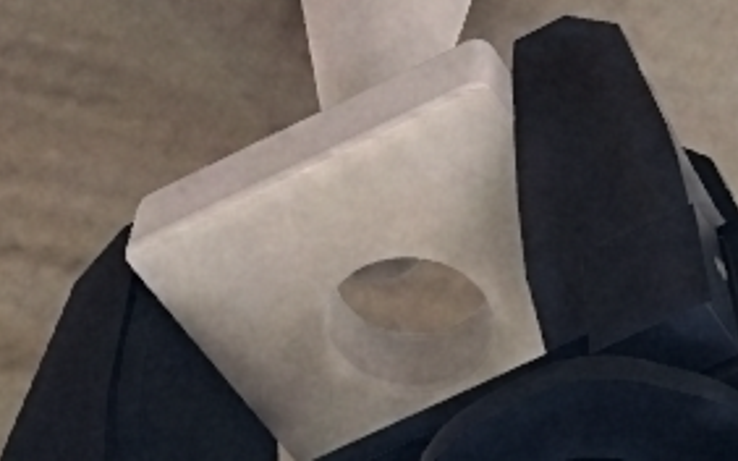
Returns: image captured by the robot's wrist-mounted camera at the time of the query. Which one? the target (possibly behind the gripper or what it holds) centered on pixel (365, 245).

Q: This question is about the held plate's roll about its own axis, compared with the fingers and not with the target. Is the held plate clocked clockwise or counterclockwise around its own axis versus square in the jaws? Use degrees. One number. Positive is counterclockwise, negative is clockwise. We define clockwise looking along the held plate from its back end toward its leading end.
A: -1
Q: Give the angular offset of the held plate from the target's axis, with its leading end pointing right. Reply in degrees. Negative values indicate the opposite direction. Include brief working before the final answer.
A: Leading end at [417, 265]
10 mm back along its center line: [413, 326]
If it were straight, that would be at [414, 326]
The difference has a component of 1.4 px left
At about 9.58 px/mm, that's 1.4 / 9.58 = 0.1 mm
Its back end leans asin(0.1 / 10) = 1° that way, so its leading end points right
Final answer: 1
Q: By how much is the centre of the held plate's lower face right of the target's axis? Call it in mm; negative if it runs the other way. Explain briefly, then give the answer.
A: Leading end at [417, 265], target at [365, 245]
Gap along the axis ≈ 0.9 mm
Pushed straight on, it lands at [417, 260]
Its miss has a component of 52.8 px right
Scale that way ≈ 9.13 px/mm
Offset = 52.8 / 9.13 = 5.8 mm
Final answer: 5.8
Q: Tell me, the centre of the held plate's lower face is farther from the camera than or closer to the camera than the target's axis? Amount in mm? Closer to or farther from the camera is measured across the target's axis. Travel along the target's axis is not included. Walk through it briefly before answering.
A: Leading end at [417, 265], target at [365, 245]
Gap along the axis ≈ 0.9 mm
Pushed straight on, it lands at [417, 260]
Its miss has a component of 11.8 px farther from the camera
Scale that way ≈ 7.28 px/mm
Offset = 11.8 / 7.28 = 1.6 mm
Final answer: Farther, 1.6 mm
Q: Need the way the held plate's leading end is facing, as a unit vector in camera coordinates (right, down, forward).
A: [0.04, -0.47, 0.88]
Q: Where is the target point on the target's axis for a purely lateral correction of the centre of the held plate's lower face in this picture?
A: [364, 250]
